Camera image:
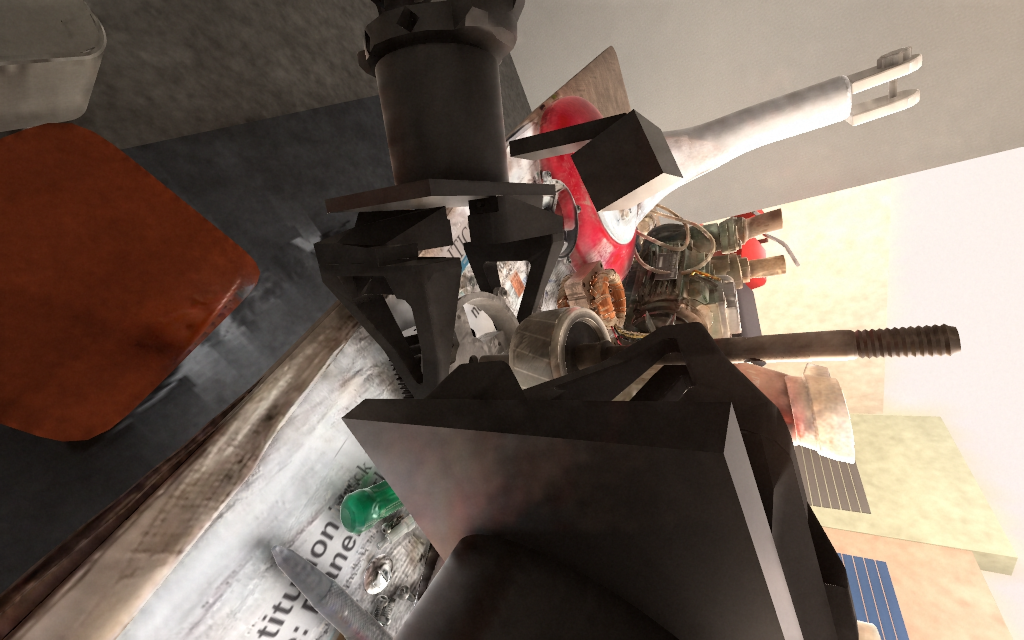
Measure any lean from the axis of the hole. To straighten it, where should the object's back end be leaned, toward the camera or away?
It should be leaned away from the camera.
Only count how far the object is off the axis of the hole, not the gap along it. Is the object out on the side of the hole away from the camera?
No
